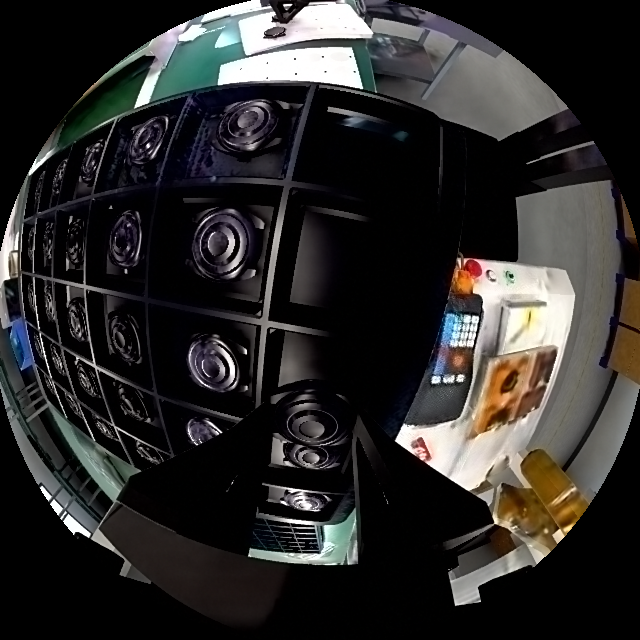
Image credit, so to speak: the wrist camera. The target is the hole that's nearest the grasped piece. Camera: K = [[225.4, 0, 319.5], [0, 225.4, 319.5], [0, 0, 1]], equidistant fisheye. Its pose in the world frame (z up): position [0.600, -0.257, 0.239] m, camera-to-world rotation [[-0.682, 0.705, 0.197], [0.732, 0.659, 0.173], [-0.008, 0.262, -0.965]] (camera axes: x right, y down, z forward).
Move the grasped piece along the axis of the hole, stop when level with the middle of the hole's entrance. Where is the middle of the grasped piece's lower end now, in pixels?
[314, 399]

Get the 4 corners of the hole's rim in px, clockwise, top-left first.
[267, 327], [407, 350], [374, 440], [260, 425]

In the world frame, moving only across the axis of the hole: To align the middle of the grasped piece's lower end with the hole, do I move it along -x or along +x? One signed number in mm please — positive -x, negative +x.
7.2

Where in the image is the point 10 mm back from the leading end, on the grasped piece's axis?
[312, 425]

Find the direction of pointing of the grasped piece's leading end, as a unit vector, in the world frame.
[-0.09, -0.06, -0.99]

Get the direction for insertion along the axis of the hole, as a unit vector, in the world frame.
[0.00, 0.00, -1.00]

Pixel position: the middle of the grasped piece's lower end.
[313, 410]

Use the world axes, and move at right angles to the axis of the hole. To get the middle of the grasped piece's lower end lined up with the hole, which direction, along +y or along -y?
+y

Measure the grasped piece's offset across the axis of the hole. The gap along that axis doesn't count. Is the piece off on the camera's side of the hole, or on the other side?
the other side

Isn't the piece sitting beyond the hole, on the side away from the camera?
Yes

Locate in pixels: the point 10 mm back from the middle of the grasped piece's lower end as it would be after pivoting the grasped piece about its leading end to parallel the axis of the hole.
[312, 423]

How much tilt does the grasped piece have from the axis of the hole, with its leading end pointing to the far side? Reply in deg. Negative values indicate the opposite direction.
-6

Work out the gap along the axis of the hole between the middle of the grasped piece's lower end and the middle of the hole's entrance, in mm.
9.4 mm

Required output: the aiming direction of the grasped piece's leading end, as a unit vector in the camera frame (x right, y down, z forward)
[0.03, -0.36, 0.93]

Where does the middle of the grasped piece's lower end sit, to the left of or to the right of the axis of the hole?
Left

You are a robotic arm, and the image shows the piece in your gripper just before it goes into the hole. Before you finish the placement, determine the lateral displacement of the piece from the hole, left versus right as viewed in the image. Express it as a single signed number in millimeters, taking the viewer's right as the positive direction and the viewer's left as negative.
-7.2 mm
